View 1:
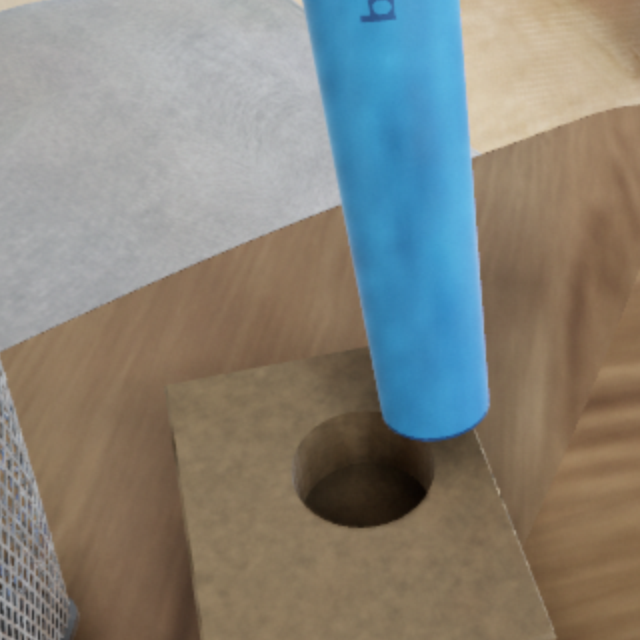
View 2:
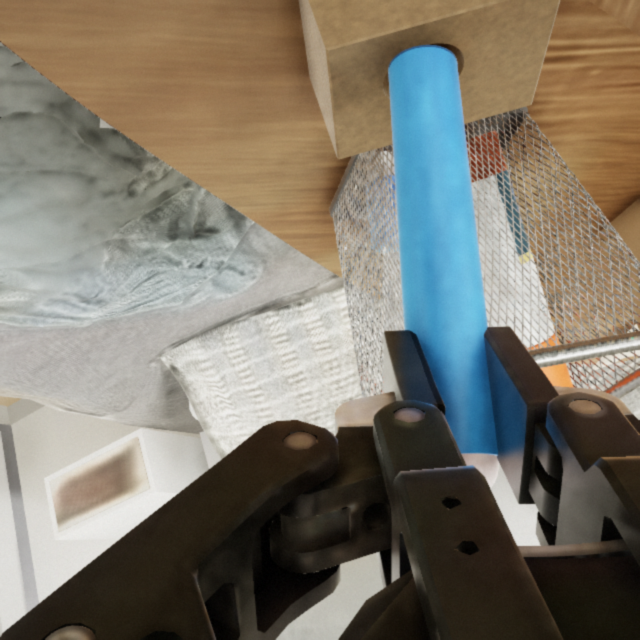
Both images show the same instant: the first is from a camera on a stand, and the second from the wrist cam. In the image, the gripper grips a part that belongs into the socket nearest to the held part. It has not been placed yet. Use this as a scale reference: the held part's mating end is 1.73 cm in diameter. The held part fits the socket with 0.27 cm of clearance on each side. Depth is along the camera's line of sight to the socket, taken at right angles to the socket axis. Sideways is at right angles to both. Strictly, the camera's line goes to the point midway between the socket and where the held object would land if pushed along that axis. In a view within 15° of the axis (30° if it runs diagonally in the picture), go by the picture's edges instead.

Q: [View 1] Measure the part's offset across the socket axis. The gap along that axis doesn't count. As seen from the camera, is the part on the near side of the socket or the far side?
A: far

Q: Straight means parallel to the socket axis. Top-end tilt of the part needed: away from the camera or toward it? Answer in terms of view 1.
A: The top end needs tilting 13° toward the camera.

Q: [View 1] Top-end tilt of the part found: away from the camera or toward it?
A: The top end is tilted 13° away from the camera.

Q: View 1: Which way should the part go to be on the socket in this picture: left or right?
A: left

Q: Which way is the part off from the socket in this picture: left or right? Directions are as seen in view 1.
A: right

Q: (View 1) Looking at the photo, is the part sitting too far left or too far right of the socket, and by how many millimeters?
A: Too far right, 11.7 mm

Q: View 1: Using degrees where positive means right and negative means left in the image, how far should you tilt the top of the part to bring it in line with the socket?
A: 6°

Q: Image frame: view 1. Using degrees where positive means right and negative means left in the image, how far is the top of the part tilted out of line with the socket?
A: -6°

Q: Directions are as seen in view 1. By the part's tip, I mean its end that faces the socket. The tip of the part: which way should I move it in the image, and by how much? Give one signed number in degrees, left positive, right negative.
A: 6°
